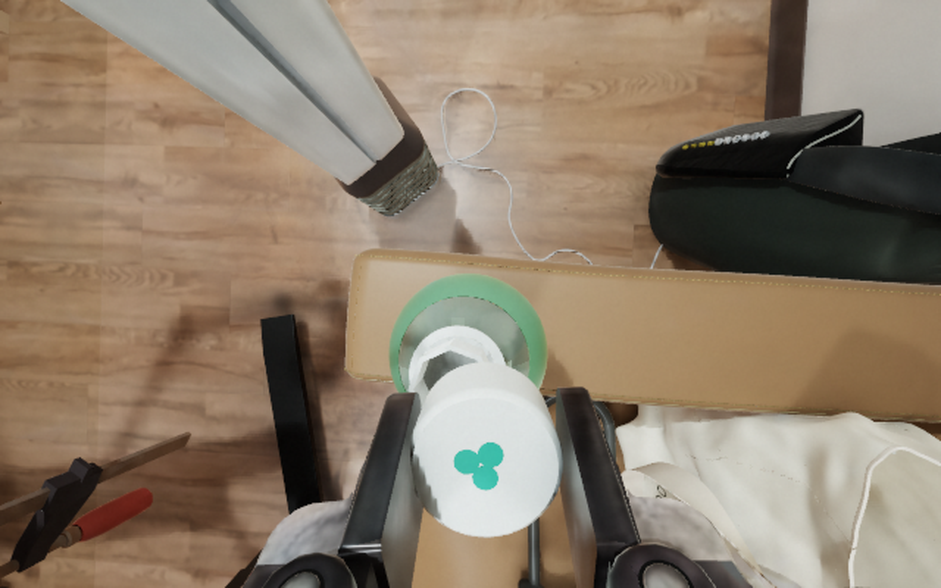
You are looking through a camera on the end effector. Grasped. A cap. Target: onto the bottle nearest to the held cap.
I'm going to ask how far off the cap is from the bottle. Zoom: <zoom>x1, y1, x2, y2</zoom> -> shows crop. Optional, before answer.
<zoom>390, 270, 680, 560</zoom>
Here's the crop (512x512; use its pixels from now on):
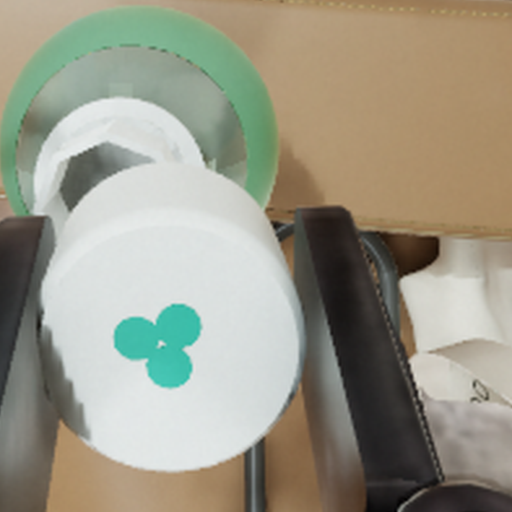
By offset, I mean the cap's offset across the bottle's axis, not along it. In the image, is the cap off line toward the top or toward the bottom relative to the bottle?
Toward the bottom
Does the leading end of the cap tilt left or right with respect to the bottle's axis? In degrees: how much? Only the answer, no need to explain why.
1.3° left
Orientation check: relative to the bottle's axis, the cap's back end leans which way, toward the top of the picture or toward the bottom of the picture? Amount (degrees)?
5.7° down
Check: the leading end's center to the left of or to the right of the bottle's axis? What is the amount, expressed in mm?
10 mm right
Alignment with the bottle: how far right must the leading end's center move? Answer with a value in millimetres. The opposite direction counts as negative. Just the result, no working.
-10
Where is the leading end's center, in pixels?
(168, 273)
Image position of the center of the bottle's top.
(108, 208)
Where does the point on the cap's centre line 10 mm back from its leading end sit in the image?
(168, 309)
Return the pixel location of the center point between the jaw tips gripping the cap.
(169, 276)
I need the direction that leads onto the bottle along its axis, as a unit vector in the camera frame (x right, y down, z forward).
[0.05, -0.02, 1.00]
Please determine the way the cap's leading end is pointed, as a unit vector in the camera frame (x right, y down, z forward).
[0.03, -0.12, 0.99]
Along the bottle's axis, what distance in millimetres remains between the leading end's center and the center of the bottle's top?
Hard to tell when looking along the axis: roughly 10 to 23 mm. A look from the side would help.
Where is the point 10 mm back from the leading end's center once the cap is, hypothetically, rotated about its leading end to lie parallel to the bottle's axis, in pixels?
(166, 301)
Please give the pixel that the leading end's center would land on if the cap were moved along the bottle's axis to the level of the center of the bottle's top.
(170, 229)
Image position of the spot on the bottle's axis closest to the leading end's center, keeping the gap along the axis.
(92, 247)
